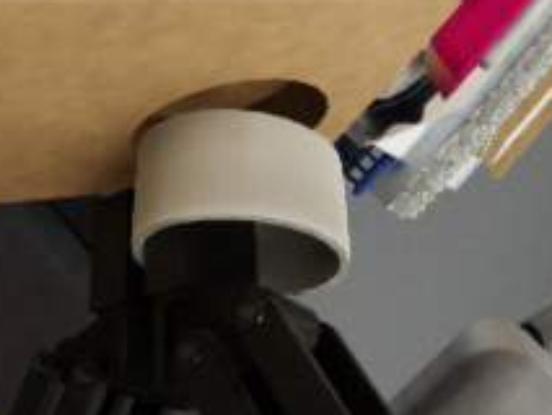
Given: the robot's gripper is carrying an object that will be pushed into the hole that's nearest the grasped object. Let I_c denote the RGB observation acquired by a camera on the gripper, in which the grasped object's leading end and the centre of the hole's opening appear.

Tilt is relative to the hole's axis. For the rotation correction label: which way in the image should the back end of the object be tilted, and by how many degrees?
Right, 14.9°
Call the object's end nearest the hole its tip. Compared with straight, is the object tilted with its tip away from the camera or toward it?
It's tilted with its tip away from the camera.
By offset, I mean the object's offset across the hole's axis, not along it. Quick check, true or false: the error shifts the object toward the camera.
False
